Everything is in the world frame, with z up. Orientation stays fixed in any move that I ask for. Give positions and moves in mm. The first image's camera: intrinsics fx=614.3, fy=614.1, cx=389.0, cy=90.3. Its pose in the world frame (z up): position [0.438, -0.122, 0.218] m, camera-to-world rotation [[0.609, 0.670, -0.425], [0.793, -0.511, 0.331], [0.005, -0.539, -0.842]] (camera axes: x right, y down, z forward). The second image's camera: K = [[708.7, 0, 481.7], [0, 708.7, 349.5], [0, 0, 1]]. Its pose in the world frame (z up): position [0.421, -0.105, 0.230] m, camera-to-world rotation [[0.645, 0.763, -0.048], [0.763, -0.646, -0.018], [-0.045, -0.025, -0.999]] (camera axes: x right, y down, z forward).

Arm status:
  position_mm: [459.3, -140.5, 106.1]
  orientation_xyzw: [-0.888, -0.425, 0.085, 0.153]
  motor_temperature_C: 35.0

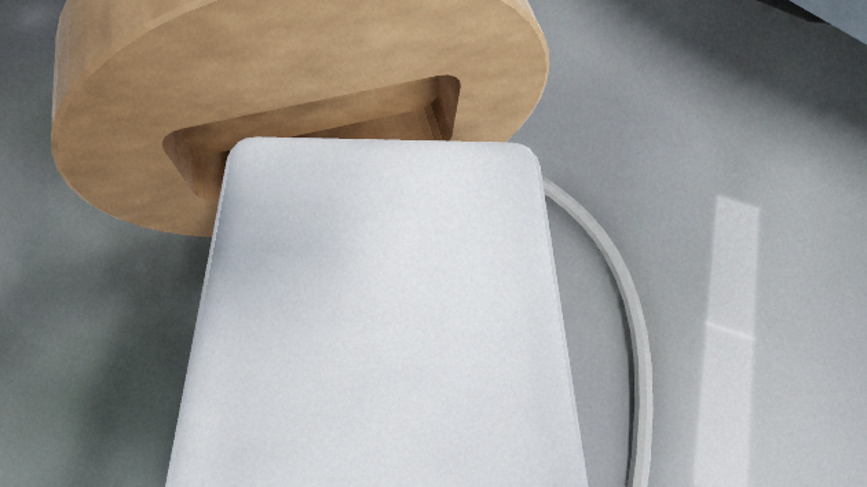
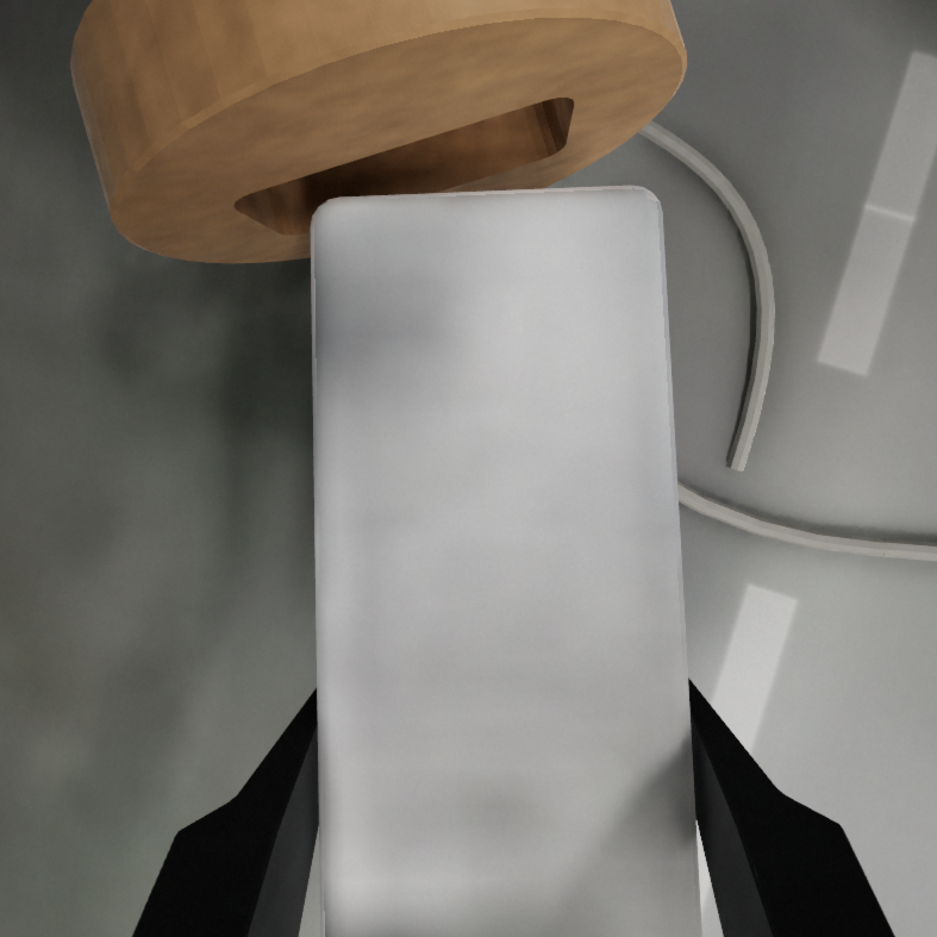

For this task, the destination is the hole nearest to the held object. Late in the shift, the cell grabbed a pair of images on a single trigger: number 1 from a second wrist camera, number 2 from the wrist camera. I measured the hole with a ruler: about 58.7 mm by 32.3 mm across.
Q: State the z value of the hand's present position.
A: 106.1
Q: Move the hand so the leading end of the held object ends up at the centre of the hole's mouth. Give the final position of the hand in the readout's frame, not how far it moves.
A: [445.2, -146.0, 102.8]
